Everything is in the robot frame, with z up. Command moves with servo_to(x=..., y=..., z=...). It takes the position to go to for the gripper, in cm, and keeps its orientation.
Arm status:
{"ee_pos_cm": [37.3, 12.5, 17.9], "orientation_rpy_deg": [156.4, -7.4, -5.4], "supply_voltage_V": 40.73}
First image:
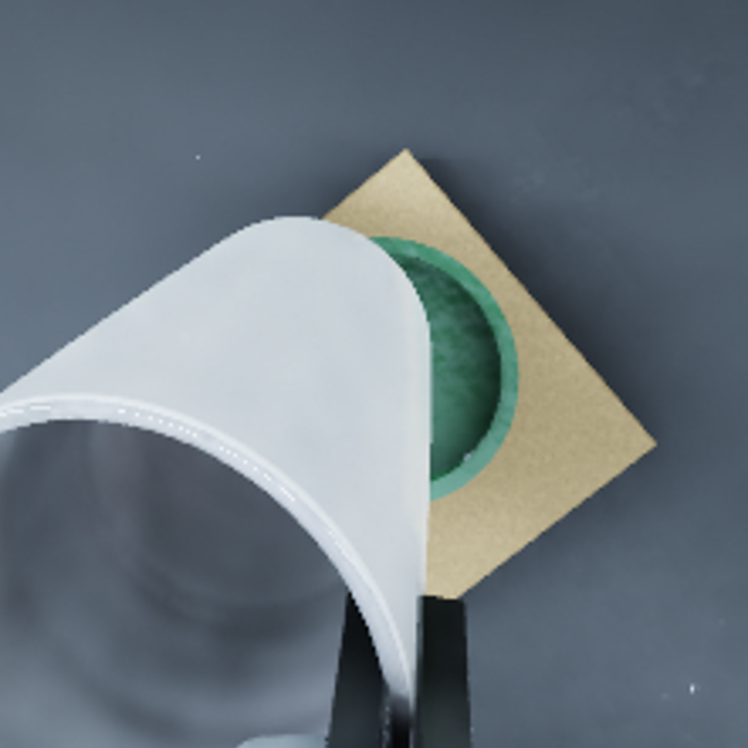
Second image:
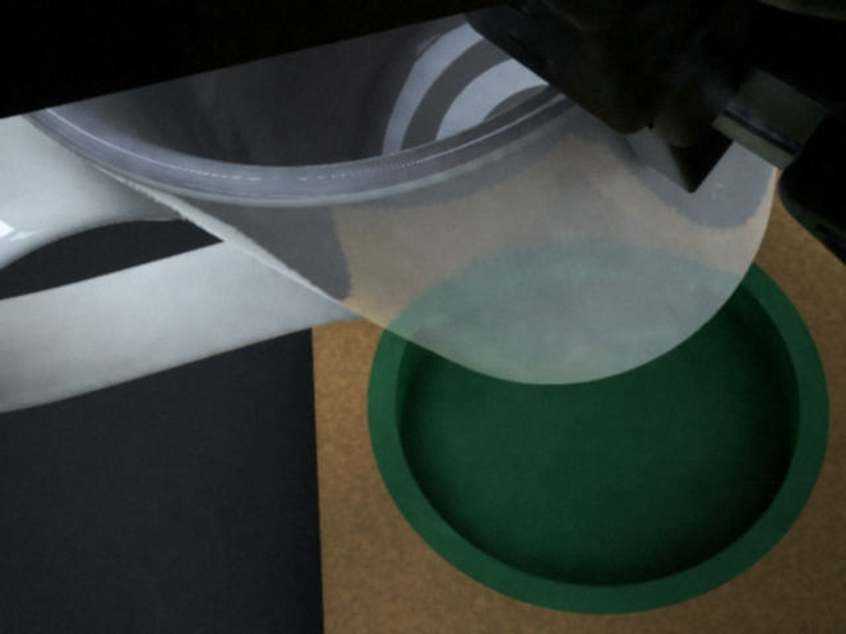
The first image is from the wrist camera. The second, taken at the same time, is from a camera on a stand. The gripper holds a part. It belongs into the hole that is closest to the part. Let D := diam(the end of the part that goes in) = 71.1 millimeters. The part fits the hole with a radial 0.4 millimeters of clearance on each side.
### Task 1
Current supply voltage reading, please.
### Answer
40.73 V
